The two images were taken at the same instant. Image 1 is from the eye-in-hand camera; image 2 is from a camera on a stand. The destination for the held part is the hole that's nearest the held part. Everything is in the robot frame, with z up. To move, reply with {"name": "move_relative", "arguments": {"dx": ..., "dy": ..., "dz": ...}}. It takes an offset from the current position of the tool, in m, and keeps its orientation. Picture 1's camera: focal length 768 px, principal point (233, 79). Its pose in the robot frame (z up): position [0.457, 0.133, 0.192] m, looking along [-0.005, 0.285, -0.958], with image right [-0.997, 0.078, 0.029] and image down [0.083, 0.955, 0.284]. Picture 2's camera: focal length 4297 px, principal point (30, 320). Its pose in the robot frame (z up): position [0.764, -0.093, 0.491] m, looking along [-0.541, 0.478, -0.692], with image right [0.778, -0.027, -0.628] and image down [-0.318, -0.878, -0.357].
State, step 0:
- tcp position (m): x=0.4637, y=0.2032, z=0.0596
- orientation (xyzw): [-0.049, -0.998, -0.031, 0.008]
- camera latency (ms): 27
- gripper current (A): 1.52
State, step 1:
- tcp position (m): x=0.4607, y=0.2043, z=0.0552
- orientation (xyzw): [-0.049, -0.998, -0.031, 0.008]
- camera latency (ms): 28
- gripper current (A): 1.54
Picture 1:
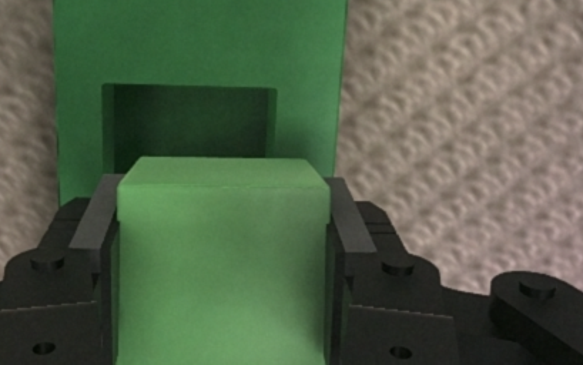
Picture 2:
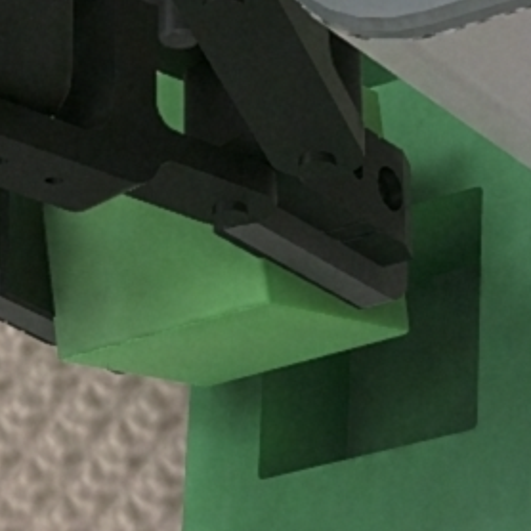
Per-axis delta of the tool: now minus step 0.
x=-0.0030, y=0.0011, z=-0.0044

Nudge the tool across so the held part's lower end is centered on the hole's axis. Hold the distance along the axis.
{"name": "move_relative", "arguments": {"dx": 0.0062, "dy": -0.0139, "dz": 0.0000}}
